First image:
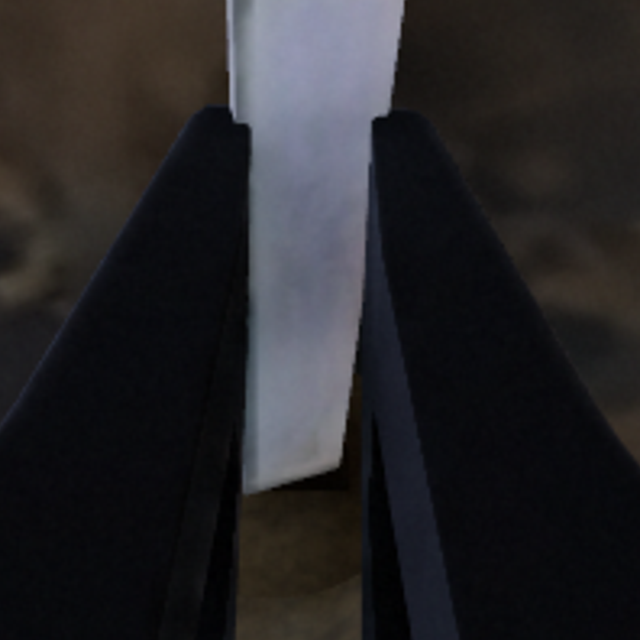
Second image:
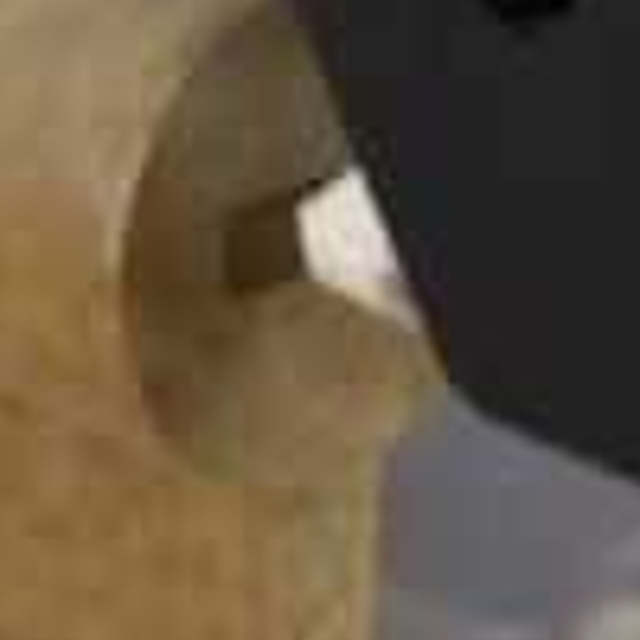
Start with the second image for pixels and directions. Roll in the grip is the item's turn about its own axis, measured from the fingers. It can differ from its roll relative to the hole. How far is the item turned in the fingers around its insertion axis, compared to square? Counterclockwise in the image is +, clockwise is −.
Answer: 11°
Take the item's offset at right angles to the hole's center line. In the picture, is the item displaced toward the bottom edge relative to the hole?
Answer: No
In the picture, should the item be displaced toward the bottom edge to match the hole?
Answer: Yes
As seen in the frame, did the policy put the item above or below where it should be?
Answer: Above
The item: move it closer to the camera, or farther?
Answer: Farther
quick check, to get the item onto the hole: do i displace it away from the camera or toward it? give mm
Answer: away from the camera, 1 mm
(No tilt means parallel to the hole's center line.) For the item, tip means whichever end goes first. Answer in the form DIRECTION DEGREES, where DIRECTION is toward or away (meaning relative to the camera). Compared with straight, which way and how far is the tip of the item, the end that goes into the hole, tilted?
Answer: away 4
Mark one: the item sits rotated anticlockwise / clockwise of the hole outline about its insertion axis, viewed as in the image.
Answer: anticlockwise
